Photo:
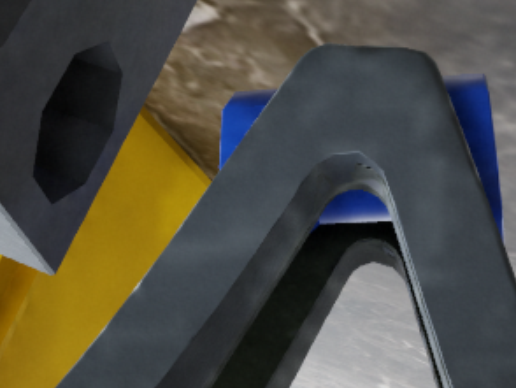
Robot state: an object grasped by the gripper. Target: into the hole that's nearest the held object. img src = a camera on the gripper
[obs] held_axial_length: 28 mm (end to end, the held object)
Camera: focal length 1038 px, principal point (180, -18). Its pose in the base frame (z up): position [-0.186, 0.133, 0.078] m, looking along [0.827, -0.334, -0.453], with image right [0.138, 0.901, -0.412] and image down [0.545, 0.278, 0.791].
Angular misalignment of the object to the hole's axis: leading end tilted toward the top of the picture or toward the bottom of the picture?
Down

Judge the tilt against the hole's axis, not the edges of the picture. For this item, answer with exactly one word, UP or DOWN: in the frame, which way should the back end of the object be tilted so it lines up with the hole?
DOWN

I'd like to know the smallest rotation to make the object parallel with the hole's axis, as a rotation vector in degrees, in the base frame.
[21, 1, -4]

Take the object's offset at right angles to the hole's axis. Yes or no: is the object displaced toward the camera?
No

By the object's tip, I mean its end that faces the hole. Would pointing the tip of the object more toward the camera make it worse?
Yes

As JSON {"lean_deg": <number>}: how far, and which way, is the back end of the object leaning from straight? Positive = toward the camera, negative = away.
{"lean_deg": -3}

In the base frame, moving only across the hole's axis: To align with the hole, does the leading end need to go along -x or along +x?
-x
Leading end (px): (236, 173)
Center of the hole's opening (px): (80, 121)
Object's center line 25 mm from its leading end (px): (465, 160)
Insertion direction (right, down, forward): [-0.89, -0.25, 0.38]
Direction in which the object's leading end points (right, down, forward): [-0.96, 0.10, 0.25]
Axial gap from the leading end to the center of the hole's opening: 18.0 mm
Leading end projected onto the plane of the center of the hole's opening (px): (99, 125)
